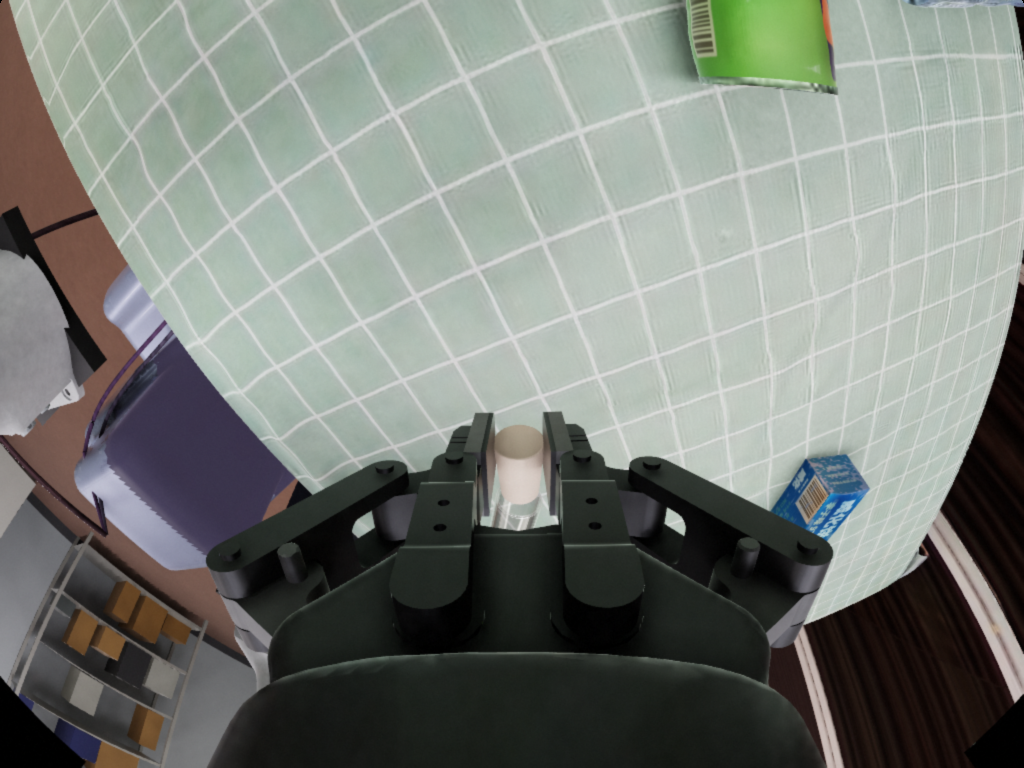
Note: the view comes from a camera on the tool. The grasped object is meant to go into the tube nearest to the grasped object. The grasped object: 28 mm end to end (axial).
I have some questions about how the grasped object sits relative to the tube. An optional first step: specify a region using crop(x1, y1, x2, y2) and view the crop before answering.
crop(470, 410, 580, 520)
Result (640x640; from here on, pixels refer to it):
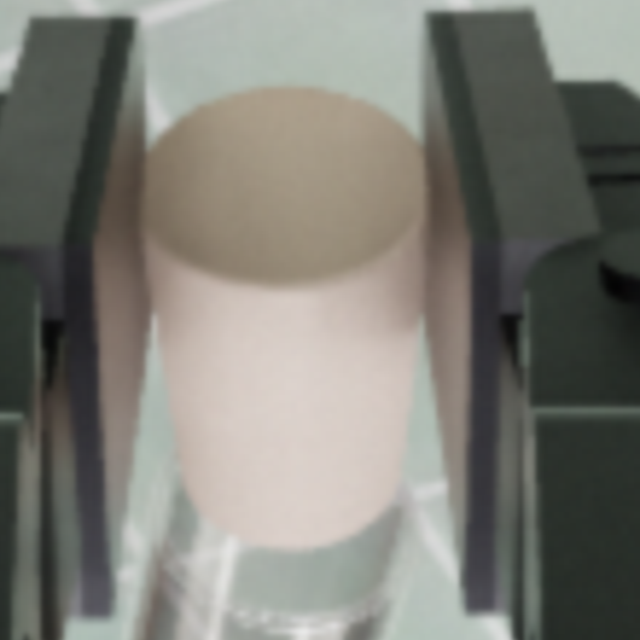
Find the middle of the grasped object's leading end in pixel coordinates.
(291, 468)
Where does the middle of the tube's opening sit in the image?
(287, 512)
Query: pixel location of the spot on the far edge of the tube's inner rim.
(310, 423)
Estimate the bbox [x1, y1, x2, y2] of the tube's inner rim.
[166, 418, 407, 611]
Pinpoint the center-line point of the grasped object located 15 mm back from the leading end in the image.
(288, 321)
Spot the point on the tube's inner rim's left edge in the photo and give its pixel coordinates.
(168, 481)
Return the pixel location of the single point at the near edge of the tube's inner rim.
(262, 606)
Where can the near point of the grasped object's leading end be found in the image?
(269, 553)
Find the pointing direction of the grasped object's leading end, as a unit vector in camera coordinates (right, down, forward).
[0.03, 0.81, 0.59]
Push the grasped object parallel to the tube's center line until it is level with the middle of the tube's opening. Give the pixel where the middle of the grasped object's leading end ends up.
(285, 494)
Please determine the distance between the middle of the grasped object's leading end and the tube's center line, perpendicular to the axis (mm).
1.6 mm
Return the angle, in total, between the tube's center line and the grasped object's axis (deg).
10°
